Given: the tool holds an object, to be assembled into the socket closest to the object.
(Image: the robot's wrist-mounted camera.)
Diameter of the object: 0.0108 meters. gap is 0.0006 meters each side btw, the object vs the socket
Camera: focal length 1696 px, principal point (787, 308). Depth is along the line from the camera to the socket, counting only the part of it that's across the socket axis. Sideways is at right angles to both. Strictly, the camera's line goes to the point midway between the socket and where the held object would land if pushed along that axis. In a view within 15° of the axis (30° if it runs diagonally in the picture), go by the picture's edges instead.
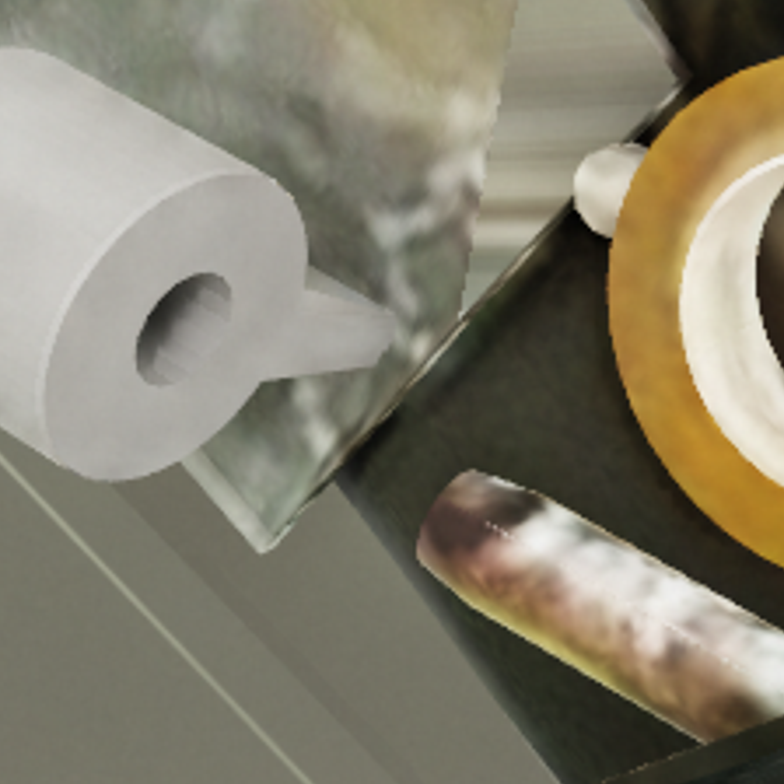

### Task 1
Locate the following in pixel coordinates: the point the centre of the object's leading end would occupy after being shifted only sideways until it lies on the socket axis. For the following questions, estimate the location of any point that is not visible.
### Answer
(479, 507)
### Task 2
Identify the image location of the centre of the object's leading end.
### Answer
(451, 517)
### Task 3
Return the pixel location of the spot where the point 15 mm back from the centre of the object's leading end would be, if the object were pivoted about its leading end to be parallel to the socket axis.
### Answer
(594, 605)
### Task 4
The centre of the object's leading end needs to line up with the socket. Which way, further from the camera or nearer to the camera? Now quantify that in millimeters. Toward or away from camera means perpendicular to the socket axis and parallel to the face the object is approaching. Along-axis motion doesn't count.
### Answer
4.0 mm further
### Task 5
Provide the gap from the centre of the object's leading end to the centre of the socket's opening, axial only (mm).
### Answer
34.9
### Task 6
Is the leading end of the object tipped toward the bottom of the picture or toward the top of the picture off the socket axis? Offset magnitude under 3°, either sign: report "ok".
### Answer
ok
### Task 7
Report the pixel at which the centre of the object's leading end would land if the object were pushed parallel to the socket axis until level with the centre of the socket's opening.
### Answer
(150, 334)
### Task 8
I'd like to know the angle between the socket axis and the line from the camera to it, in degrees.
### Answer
55.5
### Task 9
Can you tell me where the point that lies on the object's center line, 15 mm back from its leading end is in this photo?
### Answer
(596, 601)
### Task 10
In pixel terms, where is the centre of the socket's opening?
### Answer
(185, 329)
